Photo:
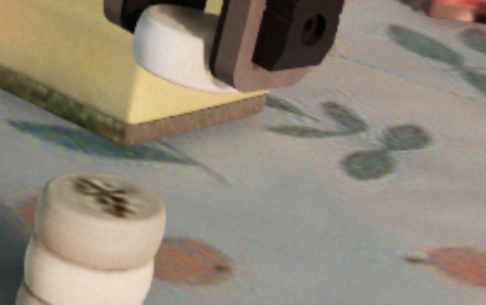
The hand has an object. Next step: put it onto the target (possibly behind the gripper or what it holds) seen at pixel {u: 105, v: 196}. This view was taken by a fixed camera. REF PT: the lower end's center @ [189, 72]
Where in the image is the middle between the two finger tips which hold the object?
[210, 18]

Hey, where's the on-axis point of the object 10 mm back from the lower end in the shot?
[203, 24]

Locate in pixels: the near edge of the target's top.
[99, 221]

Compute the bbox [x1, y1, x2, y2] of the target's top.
[43, 169, 166, 224]

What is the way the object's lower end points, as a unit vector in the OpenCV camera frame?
[-0.30, 0.92, 0.26]

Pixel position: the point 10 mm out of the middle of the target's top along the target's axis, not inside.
[115, 149]

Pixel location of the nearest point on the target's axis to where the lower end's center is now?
[131, 79]

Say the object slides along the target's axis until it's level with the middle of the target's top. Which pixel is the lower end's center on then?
[164, 185]

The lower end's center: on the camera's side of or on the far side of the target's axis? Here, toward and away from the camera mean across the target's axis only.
far side

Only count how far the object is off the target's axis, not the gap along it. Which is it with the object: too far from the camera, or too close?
Too far from the camera, 11.5 mm.

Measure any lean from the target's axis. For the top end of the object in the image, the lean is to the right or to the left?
right

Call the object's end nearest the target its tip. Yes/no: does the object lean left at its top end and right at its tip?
no

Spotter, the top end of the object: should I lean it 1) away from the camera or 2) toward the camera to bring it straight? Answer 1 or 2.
2

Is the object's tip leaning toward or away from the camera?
It's leaning toward the camera.
